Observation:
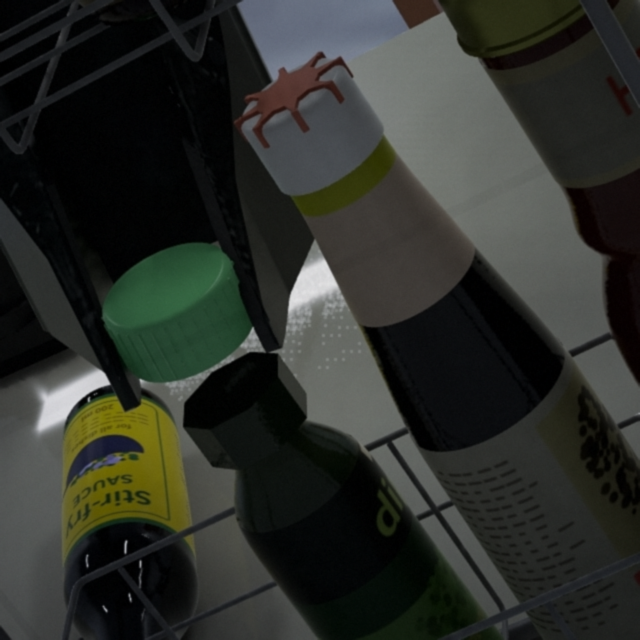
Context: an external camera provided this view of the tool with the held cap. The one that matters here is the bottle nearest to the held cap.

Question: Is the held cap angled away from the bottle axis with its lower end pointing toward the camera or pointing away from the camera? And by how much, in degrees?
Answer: Away, 6°

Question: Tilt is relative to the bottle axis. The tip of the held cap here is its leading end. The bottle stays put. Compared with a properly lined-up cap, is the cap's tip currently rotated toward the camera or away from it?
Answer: The tip is rotated 6° away from the camera.

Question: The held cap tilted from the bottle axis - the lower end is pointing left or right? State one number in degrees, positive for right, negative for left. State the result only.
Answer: -6

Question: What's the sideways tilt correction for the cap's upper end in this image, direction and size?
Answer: Left, 6°
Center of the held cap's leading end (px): (192, 337)
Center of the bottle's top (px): (229, 389)
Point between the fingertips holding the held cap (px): (185, 338)
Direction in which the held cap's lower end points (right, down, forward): [0.38, 0.76, 0.52]
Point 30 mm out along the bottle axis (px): (168, 303)
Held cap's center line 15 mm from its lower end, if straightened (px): (161, 293)
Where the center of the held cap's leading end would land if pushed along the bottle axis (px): (228, 388)
